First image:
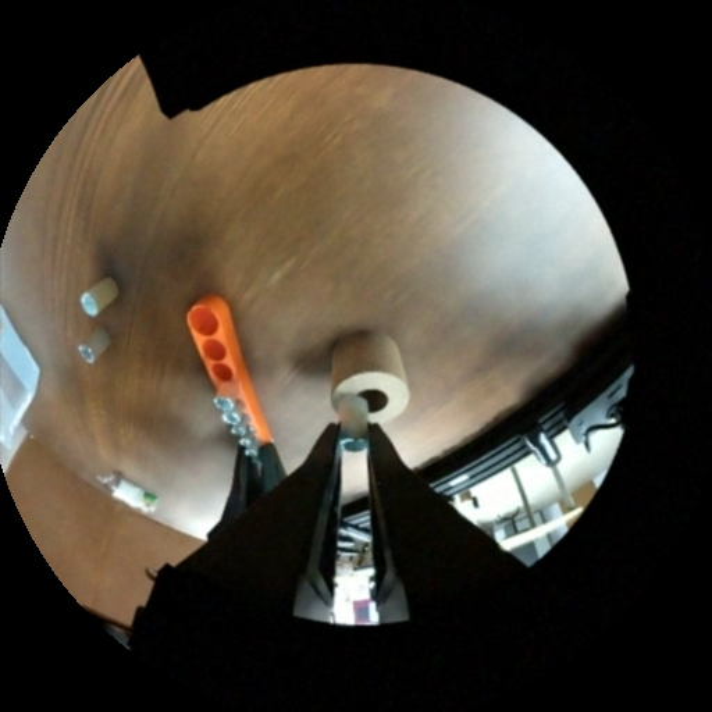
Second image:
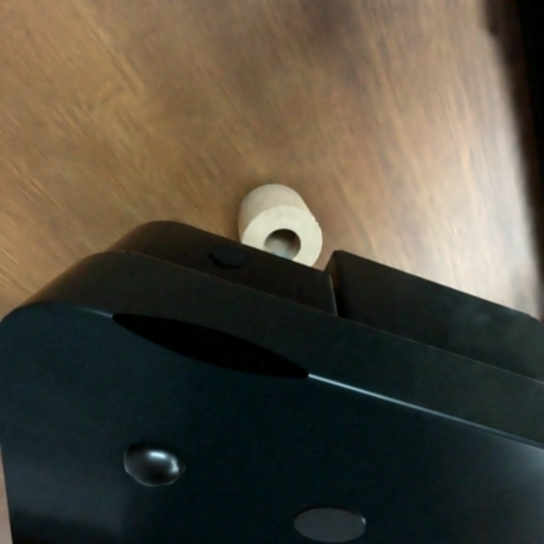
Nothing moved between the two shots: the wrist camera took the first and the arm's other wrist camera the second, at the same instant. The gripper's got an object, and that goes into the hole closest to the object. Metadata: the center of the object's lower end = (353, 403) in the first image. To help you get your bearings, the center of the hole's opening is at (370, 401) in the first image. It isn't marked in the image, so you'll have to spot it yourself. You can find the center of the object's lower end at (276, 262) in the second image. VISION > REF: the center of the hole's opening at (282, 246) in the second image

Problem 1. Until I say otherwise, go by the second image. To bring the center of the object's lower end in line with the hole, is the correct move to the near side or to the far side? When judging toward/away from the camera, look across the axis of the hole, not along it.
near side

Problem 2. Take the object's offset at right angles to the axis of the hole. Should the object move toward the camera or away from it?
toward

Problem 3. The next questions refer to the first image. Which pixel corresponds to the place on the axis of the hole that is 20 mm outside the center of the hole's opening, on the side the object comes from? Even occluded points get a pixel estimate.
(374, 439)

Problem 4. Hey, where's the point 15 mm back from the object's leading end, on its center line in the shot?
(354, 434)

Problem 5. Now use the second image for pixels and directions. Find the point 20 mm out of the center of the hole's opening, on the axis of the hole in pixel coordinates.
(291, 270)

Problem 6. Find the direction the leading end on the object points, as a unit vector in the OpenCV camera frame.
[-0.23, -0.53, 0.81]

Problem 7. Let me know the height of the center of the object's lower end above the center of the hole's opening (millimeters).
1 mm

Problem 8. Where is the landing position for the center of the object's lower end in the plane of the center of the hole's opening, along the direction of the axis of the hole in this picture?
(276, 261)

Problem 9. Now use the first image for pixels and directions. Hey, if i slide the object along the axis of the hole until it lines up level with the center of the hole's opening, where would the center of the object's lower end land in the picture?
(353, 402)
